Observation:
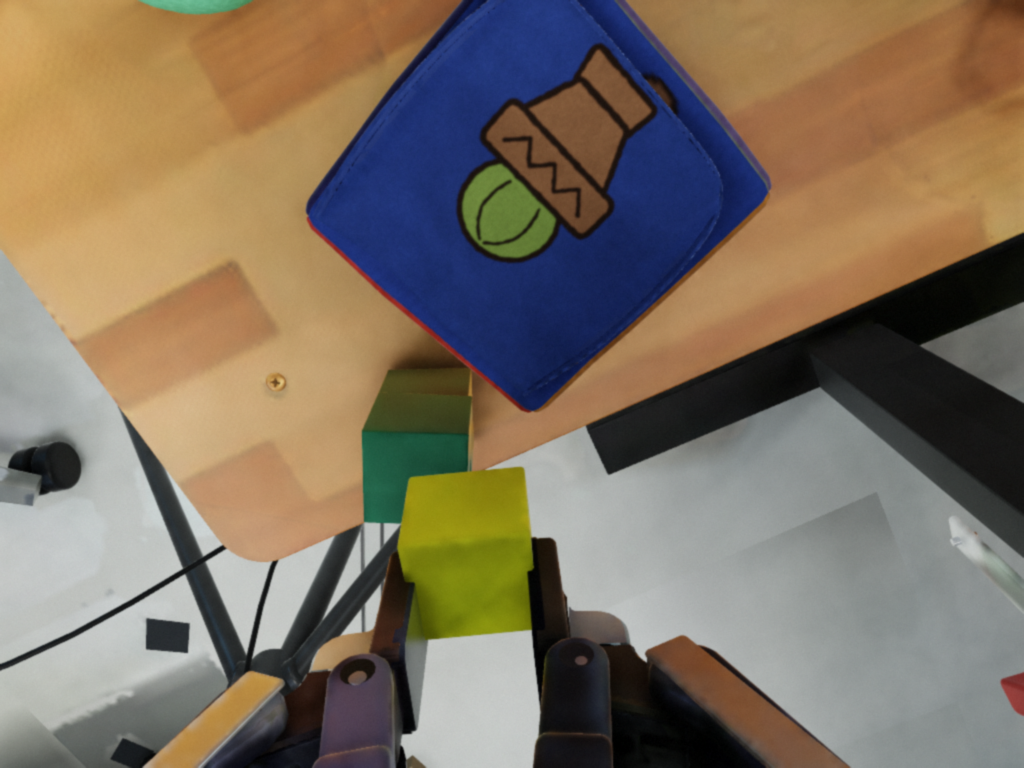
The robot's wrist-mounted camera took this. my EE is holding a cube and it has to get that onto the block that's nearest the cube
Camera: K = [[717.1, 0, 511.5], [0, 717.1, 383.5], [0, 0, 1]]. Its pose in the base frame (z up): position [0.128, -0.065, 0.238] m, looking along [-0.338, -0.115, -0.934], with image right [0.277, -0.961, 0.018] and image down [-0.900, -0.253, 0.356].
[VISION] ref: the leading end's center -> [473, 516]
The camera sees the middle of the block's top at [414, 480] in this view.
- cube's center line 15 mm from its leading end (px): [472, 555]
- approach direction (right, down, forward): [-0.02, -0.36, 0.93]
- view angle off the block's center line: 29 degrees
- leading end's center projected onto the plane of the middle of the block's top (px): [475, 484]
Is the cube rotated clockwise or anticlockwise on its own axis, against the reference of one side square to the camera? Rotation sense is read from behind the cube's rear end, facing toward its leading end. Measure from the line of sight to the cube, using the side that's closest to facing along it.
anticlockwise
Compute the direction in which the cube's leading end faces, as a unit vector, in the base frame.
[0.10, 0.05, -0.99]
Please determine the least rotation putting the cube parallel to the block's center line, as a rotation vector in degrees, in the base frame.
[-3, 6, 0]
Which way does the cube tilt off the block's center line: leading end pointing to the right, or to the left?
left
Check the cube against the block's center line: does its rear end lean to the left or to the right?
right
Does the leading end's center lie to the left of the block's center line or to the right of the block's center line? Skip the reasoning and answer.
right
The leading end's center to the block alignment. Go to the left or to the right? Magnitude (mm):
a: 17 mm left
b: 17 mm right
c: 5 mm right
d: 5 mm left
a
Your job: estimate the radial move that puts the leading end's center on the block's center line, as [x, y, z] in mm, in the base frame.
[-3.3, 16.6, 0.0]
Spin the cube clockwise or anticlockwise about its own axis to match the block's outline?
clockwise
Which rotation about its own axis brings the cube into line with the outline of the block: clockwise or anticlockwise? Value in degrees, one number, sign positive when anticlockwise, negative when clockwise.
-8
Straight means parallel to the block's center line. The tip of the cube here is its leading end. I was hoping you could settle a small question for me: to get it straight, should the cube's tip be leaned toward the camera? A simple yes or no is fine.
No
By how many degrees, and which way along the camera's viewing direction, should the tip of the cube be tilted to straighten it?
6° away from the camera
